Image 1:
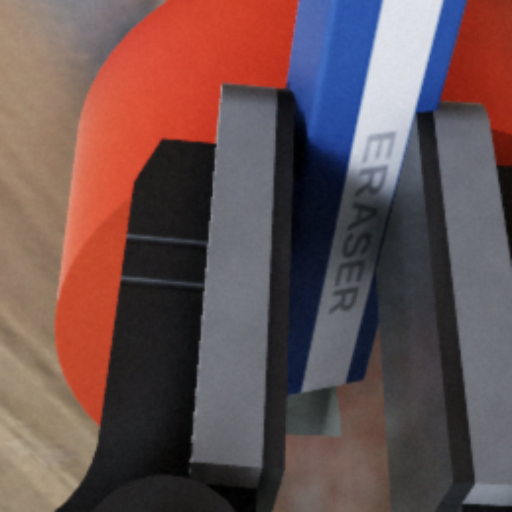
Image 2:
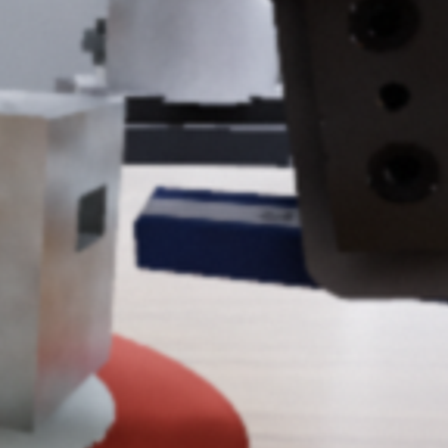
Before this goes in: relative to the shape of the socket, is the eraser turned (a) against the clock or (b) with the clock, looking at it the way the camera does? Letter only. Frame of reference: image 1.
a
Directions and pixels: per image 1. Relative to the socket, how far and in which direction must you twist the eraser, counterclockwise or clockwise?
Twist it 14.9° clockwise.
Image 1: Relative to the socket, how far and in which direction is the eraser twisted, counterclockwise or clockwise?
It's twisted 14.9° counterclockwise.
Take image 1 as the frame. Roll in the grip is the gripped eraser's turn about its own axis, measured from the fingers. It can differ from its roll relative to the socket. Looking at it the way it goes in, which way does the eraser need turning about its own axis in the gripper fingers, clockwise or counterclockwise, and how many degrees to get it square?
17.4° clockwise
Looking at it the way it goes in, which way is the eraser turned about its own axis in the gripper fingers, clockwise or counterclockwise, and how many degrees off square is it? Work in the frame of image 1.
17.4° counterclockwise
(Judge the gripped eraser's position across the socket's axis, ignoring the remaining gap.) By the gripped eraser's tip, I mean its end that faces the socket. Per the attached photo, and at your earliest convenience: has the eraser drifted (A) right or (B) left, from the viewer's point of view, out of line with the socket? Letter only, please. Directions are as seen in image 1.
A
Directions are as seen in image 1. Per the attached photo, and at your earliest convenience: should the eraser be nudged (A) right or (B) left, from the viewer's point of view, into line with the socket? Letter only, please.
B
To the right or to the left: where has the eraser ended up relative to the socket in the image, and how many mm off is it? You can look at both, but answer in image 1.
To the right, 1.5 mm
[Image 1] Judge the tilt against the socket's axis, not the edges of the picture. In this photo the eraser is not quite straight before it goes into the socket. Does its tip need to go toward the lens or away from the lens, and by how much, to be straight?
Toward the lens, 2.2°
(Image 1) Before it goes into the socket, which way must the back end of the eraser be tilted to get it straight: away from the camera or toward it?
The back end must be tilted 2.2° away from the camera.
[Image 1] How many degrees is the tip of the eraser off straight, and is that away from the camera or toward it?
2.2°, away from the camera
